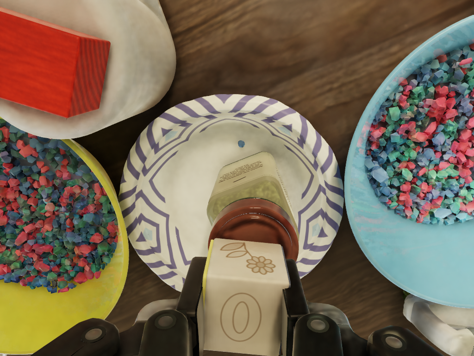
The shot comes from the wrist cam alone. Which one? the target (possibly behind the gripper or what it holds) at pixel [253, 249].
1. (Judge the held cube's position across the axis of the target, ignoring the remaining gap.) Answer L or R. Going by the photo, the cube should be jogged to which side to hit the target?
R

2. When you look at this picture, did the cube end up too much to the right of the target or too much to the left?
left

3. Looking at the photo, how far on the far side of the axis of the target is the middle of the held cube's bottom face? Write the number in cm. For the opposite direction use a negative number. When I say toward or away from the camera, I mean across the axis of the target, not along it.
-0.02

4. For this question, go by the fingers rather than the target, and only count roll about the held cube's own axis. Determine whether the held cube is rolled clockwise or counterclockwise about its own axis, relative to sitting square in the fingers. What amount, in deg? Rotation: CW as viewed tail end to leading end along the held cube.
clockwise, 5 degrees

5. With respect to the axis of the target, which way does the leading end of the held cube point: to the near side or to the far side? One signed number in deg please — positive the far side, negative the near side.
+2

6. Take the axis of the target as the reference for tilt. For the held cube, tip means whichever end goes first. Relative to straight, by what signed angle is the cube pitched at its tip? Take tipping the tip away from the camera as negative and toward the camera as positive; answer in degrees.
-2°

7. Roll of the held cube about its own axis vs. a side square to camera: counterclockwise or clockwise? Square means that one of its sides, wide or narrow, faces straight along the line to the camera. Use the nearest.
clockwise

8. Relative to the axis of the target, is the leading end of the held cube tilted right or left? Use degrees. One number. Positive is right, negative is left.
-1
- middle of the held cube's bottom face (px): (243, 272)
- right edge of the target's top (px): (299, 250)
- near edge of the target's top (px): (253, 206)
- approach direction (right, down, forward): [0.04, -0.30, 0.95]
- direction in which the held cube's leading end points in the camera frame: [0.02, -0.26, 0.97]
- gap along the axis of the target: 2.06 cm
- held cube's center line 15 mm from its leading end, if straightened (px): (242, 294)
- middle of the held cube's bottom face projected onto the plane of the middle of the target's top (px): (244, 249)
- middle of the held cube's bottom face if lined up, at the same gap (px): (253, 273)
